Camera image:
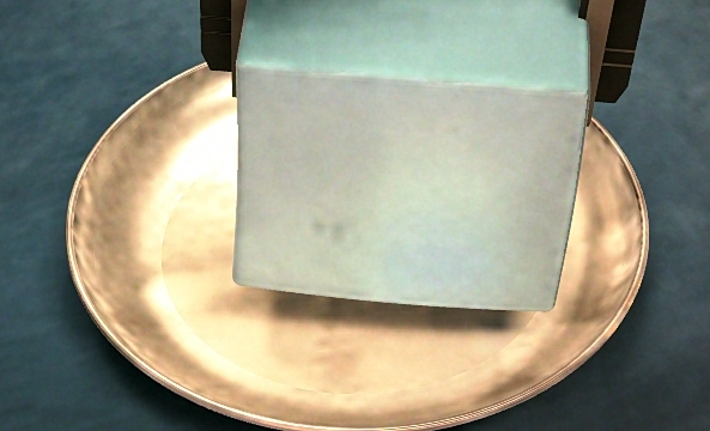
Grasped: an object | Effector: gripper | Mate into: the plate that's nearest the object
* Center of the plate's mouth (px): (356, 210)
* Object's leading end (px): (397, 196)
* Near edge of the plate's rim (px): (350, 427)
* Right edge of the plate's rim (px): (640, 214)
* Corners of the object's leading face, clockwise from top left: (259, 85), (552, 107), (552, 319), (226, 293)
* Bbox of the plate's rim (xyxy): [73, 37, 641, 424]
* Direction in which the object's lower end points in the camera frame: [-0.03, 0.69, 0.72]
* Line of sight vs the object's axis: 45 deg
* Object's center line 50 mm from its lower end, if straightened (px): (401, 25)
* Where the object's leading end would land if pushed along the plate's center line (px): (397, 211)
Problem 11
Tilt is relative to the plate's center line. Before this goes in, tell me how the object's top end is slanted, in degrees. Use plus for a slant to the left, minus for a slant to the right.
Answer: -2°
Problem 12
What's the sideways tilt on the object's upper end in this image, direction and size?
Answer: Right, 2°
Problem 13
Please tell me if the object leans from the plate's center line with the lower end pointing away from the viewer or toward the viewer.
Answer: Away
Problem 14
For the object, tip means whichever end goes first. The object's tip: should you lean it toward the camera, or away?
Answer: toward
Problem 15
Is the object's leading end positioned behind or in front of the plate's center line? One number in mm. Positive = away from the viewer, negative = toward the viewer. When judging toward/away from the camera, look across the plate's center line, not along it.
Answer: 0
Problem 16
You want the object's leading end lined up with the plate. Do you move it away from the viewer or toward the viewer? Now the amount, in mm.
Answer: 0 mm
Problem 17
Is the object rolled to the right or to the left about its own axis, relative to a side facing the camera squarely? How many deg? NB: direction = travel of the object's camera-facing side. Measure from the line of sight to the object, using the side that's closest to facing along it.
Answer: 0 deg
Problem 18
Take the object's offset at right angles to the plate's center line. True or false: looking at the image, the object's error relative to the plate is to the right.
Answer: True
